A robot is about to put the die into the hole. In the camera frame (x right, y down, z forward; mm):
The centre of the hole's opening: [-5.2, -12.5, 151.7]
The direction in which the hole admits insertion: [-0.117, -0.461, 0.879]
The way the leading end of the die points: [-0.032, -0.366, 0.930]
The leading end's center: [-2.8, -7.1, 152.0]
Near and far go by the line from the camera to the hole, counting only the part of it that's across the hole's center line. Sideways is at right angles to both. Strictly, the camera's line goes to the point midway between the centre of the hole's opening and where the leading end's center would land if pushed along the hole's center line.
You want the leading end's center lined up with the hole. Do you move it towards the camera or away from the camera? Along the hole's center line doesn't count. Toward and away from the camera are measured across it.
Towards
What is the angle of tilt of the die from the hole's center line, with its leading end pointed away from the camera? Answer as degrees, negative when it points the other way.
+7
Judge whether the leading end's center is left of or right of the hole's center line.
Right
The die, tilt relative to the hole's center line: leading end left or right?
Right
